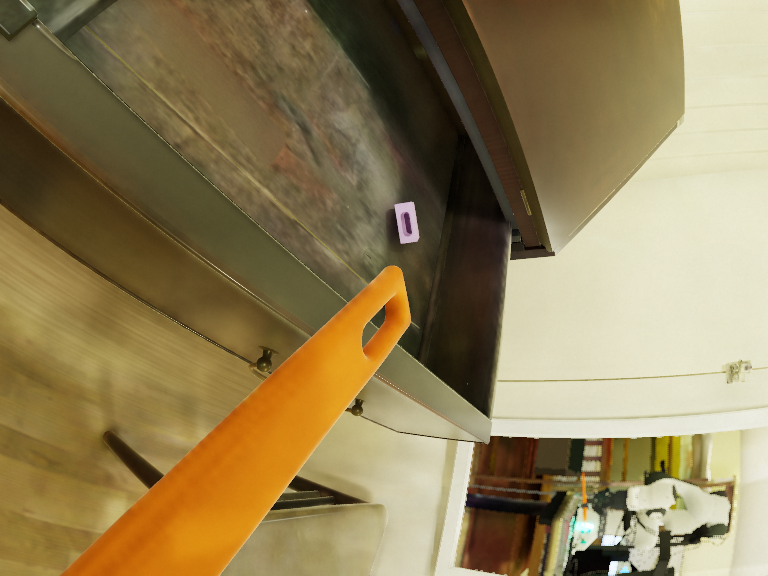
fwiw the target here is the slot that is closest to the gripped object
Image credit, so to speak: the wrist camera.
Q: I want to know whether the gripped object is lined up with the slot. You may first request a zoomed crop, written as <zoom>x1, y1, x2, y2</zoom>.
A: <zoom>270, 150, 550, 430</zoom>
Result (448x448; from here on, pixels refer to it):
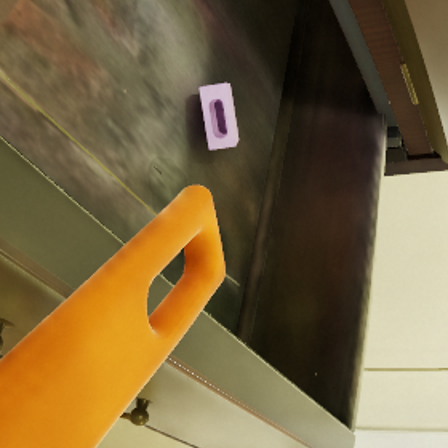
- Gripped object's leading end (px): (207, 231)
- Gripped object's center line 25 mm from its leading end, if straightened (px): (194, 265)
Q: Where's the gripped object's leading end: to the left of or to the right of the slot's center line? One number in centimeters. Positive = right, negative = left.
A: 1.37
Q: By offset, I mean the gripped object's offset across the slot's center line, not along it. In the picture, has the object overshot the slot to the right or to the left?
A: It has overshot to the right.
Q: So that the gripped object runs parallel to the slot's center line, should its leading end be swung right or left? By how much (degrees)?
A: 14° left
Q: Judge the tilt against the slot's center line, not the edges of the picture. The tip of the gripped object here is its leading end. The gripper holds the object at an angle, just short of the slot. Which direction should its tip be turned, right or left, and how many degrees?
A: Left, 14 degrees
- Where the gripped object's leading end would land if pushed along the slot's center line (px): (242, 143)
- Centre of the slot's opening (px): (218, 118)
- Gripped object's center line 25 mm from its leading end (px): (159, 290)
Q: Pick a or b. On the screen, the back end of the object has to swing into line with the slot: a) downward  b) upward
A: b
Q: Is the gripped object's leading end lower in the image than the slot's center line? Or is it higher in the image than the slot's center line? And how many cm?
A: 1.33 cm lower
